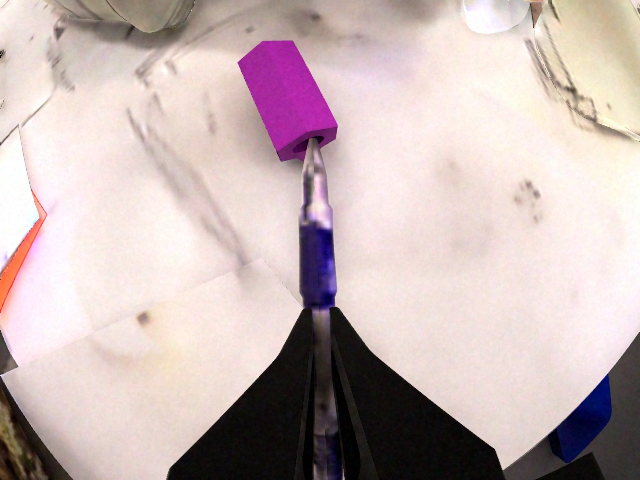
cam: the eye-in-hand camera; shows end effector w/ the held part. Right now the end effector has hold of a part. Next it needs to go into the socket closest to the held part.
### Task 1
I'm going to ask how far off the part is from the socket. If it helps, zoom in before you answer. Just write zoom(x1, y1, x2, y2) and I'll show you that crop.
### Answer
zoom(240, 70, 420, 250)
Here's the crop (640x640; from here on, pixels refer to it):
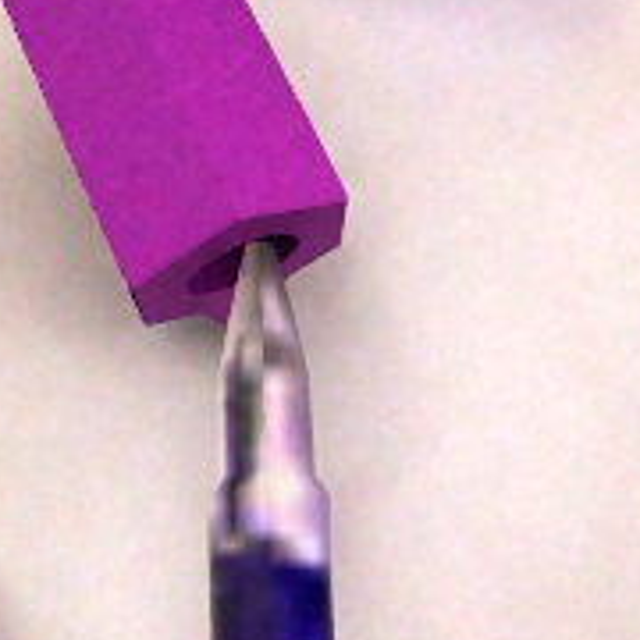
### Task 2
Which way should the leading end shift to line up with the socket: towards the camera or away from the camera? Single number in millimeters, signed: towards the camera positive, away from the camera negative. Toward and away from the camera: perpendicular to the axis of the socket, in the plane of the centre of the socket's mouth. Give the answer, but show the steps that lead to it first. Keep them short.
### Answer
Leading end at (259, 245), socket at (242, 265)
Gap along the axis ≈ 0.8 mm
Pushed straight in, it lands at (256, 239)
Its miss has a component of 18.2 px towards the camera
Scale that way ≈ 2.95 px/mm
Offset = 18.2 / 2.95 = 6.2 mm
=> -6.2
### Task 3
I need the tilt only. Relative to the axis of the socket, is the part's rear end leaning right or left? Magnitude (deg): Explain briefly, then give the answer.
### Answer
Leading end at (259, 245)
30 mm back along its center line: (271, 535)
If it were straight, that would be at (382, 510)
The difference has a component of 111.0 px left
At about 10.16 px/mm, that's 111.0 / 10.16 = 10.9 mm
Its rear end leans asin(10.9 / 30) = 21° that way, so its leading end points right
=> 21° left
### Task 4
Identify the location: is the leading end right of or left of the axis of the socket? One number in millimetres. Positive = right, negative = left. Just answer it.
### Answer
2.5
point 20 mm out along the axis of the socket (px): (319, 430)
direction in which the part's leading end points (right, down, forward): [-0.04, -1.00, 0.03]
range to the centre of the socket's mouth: 12.2 cm
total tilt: 22°
